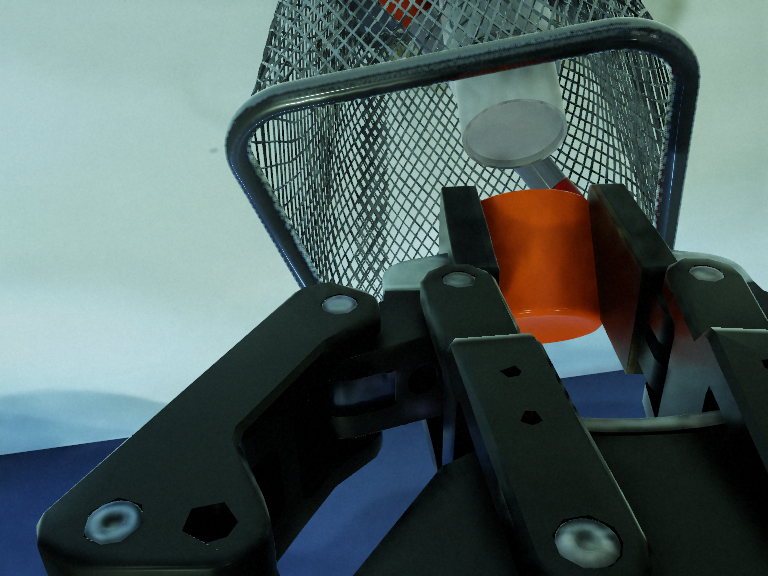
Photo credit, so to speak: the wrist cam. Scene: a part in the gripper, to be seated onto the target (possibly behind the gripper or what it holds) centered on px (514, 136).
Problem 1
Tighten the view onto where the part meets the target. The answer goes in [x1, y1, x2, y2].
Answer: [330, 30, 720, 420]
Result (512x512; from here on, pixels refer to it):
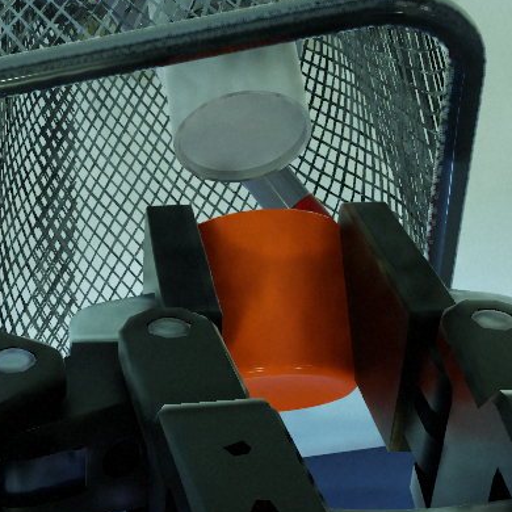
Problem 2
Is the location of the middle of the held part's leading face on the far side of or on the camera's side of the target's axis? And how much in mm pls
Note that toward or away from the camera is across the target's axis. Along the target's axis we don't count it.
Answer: camera's side, 0.3 mm
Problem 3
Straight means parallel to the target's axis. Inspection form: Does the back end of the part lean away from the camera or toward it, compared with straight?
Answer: The back end leans 13.1° away from the camera.
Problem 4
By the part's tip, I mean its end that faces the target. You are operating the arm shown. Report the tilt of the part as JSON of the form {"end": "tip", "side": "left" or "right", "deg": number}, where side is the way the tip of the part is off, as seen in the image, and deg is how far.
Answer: {"end": "tip", "side": "right", "deg": 4.1}
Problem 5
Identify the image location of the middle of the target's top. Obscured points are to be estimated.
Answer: [242, 139]
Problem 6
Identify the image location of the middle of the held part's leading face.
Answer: [256, 242]
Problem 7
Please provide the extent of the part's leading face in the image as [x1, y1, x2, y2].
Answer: [172, 207, 343, 272]
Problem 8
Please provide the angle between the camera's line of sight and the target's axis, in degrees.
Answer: 49.6°
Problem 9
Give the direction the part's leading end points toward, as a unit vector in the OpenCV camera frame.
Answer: [-0.03, -0.95, 0.30]
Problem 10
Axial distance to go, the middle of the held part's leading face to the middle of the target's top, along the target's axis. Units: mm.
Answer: 21.9 mm
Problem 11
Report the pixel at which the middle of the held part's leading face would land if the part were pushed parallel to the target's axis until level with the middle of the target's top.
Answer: [239, 138]
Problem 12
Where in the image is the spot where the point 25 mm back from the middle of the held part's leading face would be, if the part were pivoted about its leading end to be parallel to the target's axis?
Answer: [279, 378]
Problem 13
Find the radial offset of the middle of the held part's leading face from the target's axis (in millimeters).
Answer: 0.5 mm
